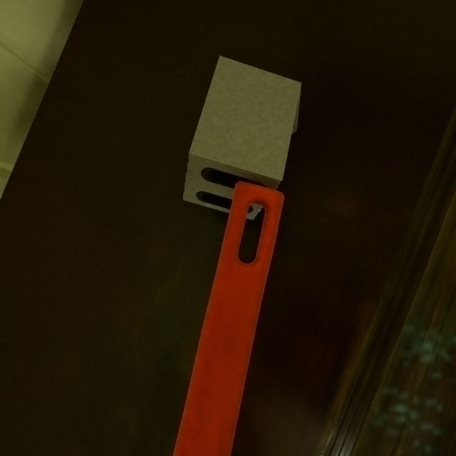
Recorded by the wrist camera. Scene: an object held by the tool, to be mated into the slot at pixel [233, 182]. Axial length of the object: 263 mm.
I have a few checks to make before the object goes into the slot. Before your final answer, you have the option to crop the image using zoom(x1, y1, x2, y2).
zoom(150, 120, 410, 380)
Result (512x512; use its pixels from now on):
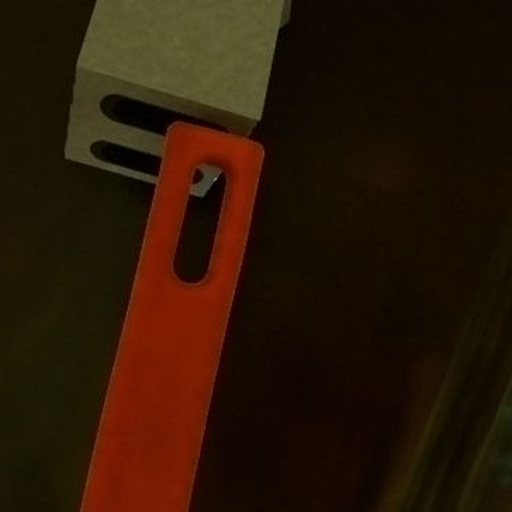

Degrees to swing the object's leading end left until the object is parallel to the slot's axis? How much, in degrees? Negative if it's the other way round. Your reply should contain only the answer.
-1

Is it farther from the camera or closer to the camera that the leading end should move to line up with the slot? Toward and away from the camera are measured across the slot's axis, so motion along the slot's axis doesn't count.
Farther

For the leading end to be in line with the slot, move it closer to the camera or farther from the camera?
Farther

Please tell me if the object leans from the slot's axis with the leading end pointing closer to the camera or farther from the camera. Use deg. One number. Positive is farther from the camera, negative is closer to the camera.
-7

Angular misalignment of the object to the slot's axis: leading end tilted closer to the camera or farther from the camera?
Closer
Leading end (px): (218,132)
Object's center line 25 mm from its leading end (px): (194,244)
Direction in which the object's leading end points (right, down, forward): [0.22, -0.95, 0.23]
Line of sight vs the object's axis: 69 deg
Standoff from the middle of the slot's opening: 4 mm
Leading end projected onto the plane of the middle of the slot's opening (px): (221,117)
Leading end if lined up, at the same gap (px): (161,136)
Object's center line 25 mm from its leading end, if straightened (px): (194,239)
